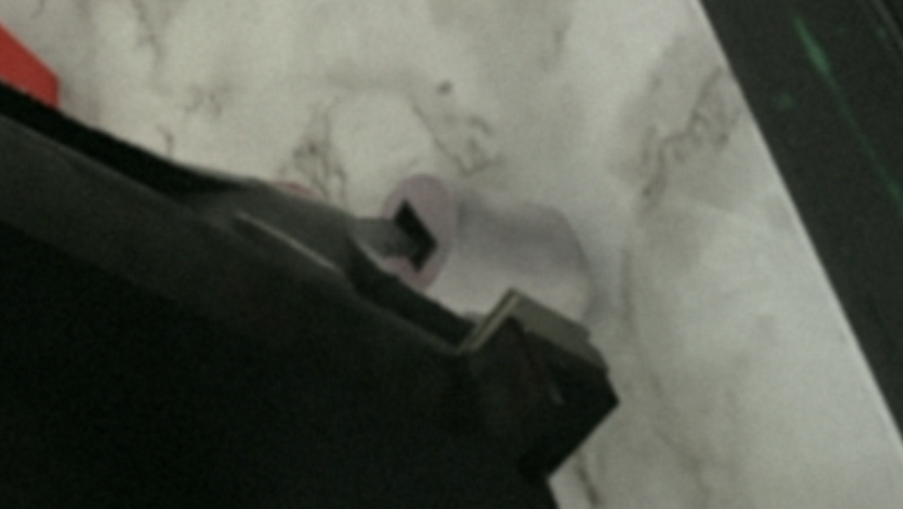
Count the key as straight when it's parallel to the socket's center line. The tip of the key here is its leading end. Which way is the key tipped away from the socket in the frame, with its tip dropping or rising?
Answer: rising
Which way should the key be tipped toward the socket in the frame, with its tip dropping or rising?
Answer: dropping
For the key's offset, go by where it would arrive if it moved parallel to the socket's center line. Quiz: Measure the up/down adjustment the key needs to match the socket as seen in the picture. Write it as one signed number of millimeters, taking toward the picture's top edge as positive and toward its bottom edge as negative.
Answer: +0.8 mm
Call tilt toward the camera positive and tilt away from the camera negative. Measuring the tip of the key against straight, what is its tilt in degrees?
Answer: -21.6°
